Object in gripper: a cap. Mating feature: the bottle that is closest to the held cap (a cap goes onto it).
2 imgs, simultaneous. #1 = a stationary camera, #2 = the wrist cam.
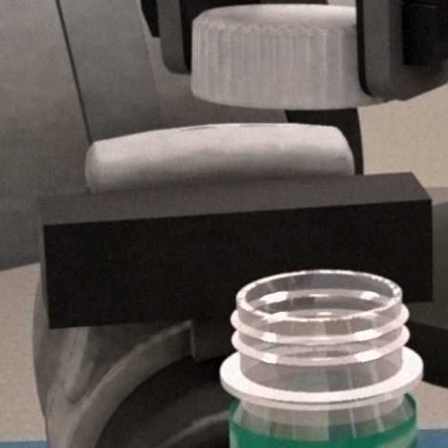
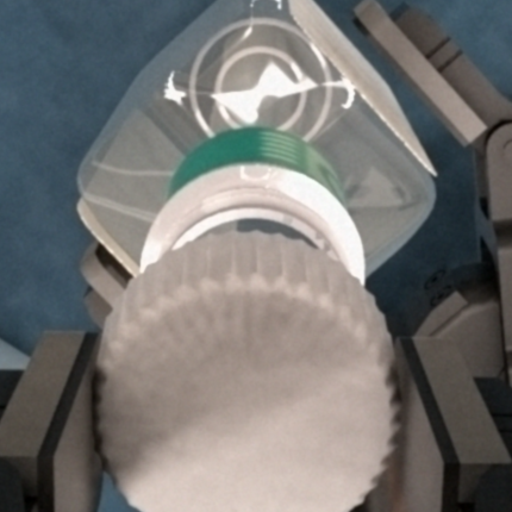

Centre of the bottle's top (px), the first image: [319, 294]
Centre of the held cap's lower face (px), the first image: [296, 94]
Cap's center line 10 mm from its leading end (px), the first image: [296, 37]
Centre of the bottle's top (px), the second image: [251, 301]
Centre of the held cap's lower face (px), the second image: [245, 363]
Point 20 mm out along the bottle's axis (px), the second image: [249, 348]
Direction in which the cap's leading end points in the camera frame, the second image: [-0.02, -0.32, 0.95]
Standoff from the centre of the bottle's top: 39 mm
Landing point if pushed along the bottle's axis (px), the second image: [251, 268]
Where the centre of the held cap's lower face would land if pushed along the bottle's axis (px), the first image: [303, 303]

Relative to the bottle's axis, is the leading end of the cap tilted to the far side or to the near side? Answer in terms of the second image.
Near side

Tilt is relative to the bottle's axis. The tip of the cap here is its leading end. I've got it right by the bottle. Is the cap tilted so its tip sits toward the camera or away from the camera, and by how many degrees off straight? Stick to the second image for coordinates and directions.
Tip toward the camera, 6°

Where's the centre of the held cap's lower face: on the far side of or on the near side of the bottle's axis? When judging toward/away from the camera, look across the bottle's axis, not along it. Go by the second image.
Near side

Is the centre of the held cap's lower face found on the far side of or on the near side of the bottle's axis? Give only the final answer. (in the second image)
Near side
